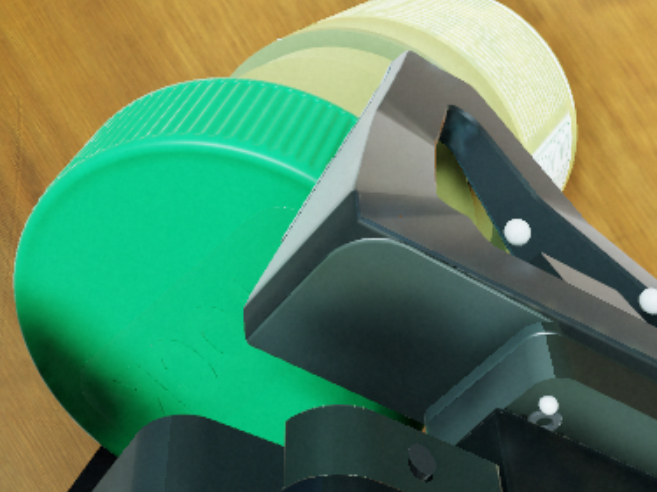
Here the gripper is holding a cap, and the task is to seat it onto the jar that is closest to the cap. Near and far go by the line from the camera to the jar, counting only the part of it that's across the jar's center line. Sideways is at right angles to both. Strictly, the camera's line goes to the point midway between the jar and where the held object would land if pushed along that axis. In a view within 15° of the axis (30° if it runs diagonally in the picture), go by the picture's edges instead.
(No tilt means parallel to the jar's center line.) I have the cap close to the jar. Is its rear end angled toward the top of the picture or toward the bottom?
Bottom
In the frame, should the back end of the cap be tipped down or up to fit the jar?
up
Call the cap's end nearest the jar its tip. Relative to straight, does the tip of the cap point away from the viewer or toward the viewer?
away
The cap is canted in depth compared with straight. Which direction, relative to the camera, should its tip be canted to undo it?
Toward the camera
